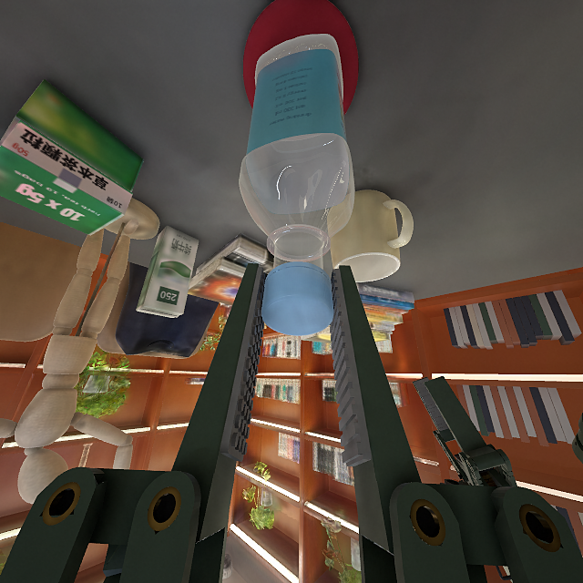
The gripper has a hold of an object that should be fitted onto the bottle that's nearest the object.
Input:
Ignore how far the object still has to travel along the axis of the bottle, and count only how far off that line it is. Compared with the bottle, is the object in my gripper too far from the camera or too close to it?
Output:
It's too close to the camera.
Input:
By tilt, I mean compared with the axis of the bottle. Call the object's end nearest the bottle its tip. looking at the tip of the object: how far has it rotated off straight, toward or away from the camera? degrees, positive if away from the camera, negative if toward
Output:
+19.2°
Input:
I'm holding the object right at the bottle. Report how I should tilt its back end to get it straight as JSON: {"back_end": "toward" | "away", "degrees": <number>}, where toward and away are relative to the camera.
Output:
{"back_end": "away", "degrees": 19.2}
